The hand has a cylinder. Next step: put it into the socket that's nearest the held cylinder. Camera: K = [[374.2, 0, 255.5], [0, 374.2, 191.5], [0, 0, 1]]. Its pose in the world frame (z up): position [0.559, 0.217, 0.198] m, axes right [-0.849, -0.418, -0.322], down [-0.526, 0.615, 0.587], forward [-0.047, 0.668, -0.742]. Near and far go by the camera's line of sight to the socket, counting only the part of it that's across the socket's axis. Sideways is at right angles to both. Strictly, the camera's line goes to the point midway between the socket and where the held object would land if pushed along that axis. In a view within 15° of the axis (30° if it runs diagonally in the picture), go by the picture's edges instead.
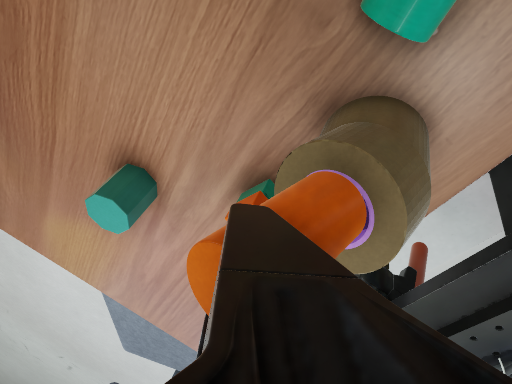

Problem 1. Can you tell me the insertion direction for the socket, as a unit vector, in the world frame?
[-0.37, 0.00, -0.93]
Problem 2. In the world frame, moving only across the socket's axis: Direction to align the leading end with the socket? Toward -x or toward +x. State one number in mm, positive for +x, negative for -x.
0
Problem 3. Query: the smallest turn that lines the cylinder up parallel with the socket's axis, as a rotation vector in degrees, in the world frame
[0, -1, 0]
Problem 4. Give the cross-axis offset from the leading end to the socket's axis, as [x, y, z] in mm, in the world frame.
[-0.1, 14.7, 0.0]
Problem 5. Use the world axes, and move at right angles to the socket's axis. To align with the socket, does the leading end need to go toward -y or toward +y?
+y
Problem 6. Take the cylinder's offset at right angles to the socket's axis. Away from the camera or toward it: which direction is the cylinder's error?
Toward the camera.
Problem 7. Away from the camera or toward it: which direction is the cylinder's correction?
Away from the camera.
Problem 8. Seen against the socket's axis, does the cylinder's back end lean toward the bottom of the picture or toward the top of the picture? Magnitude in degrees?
Up, 1°
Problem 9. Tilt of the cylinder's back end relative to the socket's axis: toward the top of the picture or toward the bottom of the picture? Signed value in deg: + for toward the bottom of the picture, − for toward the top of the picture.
-1
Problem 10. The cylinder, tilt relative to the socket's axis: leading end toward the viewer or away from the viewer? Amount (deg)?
0°
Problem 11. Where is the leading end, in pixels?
(330, 207)
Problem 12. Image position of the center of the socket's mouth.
(332, 210)
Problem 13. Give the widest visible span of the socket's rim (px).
77 px
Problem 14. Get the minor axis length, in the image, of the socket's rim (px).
61 px
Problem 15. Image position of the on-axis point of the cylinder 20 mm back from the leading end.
(302, 228)
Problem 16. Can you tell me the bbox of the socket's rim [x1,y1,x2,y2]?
[299, 174, 368, 244]
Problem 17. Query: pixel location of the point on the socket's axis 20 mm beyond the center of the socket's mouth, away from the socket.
(309, 229)
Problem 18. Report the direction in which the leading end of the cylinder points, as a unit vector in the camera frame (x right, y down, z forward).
[0.62, -0.34, 0.71]
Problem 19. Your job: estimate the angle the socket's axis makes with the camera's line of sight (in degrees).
37°
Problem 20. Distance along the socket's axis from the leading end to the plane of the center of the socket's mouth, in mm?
19 mm
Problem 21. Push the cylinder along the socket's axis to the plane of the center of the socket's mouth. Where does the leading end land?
(352, 189)
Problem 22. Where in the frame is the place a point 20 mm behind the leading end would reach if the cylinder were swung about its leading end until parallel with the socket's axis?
(302, 229)
